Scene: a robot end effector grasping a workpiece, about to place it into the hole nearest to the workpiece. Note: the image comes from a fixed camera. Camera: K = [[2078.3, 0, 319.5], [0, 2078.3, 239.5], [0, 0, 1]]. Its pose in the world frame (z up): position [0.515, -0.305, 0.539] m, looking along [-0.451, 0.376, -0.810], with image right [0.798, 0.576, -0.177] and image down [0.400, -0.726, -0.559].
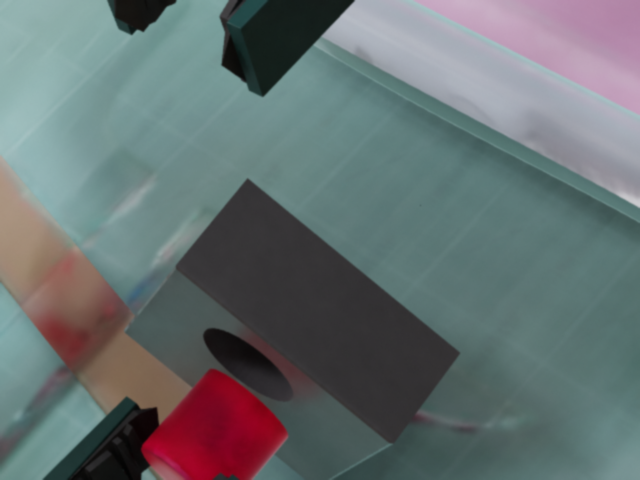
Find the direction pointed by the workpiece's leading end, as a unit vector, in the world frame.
[0.10, 0.99, 0.07]

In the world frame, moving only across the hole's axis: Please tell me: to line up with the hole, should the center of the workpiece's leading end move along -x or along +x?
-x

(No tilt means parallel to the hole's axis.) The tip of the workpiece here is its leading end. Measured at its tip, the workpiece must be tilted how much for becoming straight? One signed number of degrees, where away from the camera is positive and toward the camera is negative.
+6°

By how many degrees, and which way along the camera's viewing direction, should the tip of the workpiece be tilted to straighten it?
6° away from the camera

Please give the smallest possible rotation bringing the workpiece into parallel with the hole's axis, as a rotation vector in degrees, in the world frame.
[-4, 0, 6]

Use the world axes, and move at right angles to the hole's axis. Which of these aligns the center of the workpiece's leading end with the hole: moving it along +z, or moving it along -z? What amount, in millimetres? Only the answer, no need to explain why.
4.1 mm +z

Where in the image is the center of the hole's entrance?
(247, 365)

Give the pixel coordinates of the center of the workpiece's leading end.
(248, 403)

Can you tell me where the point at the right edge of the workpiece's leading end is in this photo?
(288, 438)

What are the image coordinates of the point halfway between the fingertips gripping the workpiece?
(193, 460)

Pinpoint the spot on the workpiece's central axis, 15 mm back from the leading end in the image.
(212, 444)

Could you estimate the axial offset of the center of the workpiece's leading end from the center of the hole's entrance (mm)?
8.1

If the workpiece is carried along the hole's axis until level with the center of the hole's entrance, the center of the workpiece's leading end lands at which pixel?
(265, 380)
